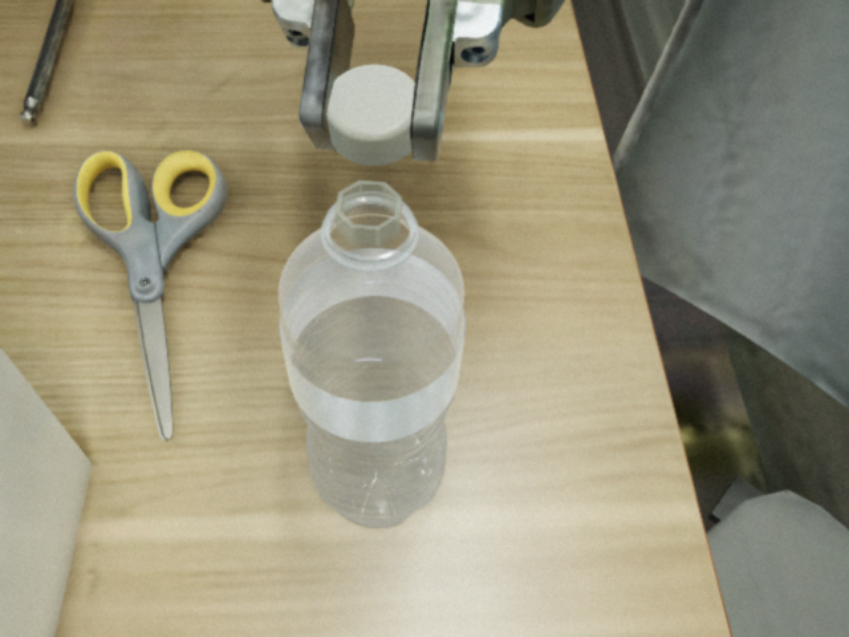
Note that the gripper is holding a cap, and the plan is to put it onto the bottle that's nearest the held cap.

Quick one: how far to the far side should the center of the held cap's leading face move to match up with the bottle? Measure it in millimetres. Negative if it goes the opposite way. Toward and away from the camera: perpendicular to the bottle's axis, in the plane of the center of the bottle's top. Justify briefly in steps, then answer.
Bottom at [375, 127], bottle at [368, 204]
Gap along the axis ≈ 23.8 mm
Pushed straight on, it lands at [376, 189]
Its miss has a component of 14.9 px to the far side
Scale that way ≈ 2.51 px/mm
Offset = 14.9 / 2.51 = 5.9 mm
Answer: -5.9
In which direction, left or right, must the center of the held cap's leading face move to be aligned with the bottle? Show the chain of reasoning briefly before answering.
Bottom at [375, 127], bottle at [368, 204]
Gap along the axis ≈ 23.8 mm
Pushed straight on, it lands at [376, 189]
Its miss has a component of 8.3 px right
Scale that way ≈ 3.41 px/mm
Offset = 8.3 / 3.41 = 2.4 mm
Answer: Left
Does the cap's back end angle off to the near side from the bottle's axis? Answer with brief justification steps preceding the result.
If it were straight, the cap would be seen about 48° from end-on
It's seen about 40° from end-on
Its back end leans 48 - 40 = 8° to the near side, so its bottom points to the far side
Answer: Yes
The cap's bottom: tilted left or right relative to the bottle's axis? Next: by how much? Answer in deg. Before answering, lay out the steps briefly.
Bottom at [375, 127]
10 mm back along its center line: [372, 102]
If it were straight, that would be at [374, 98]
The difference has a component of 2.4 px left
At about 3.86 px/mm, that's 2.4 / 3.86 = 0.6 mm
Its back end leans asin(0.6 / 10) = 3° that way, so its bottom points right
Answer: Right, 3°
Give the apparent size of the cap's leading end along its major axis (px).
93 px
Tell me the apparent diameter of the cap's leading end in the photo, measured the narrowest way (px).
74 px
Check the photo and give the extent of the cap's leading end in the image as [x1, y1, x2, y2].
[329, 91, 422, 165]
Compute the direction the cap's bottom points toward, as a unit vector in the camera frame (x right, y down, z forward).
[0.02, 0.43, 0.90]
